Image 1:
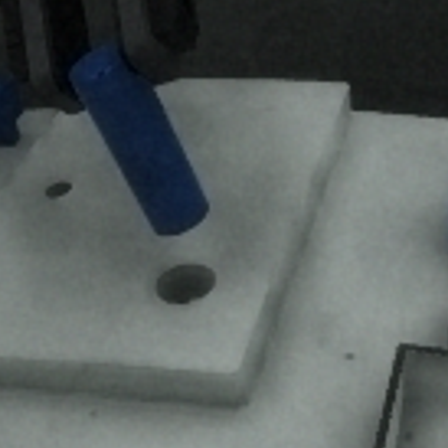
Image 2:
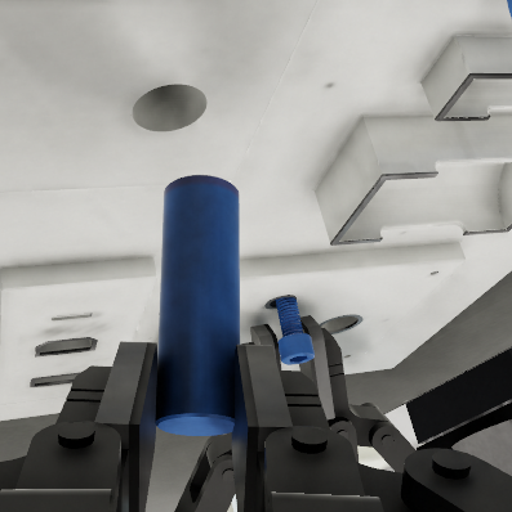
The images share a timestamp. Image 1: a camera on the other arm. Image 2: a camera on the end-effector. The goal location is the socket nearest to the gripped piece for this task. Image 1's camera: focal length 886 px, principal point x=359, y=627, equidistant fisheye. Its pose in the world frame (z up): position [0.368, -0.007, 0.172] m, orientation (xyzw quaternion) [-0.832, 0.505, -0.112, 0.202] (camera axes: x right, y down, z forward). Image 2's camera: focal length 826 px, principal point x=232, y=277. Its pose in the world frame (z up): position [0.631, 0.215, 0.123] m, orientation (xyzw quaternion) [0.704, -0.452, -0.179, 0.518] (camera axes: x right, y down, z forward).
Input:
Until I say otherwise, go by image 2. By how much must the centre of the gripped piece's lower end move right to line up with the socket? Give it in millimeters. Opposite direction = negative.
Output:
-3

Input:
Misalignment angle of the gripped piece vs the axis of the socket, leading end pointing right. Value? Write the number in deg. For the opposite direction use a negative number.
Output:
12.8

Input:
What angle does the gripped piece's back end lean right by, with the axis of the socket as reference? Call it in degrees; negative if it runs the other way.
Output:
-12.8

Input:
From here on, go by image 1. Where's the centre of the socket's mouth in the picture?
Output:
x=185, y=282

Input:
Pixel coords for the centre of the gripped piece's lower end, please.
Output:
x=181, y=217

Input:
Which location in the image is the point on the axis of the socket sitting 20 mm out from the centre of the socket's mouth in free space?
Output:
x=173, y=226

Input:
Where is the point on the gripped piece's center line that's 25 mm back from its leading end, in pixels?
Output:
x=142, y=142

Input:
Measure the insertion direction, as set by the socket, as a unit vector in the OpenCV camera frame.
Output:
[0.02, 0.45, 0.89]

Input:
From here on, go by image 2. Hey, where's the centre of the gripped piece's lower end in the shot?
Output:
x=201, y=192

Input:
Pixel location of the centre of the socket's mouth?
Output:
x=170, y=109

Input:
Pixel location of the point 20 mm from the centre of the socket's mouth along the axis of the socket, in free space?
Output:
x=187, y=185

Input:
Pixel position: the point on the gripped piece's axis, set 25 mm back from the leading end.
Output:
x=199, y=302

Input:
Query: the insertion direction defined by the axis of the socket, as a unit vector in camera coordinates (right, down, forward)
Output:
[-0.22, -0.89, 0.40]

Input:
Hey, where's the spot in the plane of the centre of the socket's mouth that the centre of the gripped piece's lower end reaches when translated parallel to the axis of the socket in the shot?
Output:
x=181, y=107

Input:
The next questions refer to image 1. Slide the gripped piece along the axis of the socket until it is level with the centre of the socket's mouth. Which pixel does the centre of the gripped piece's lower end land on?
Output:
x=194, y=281
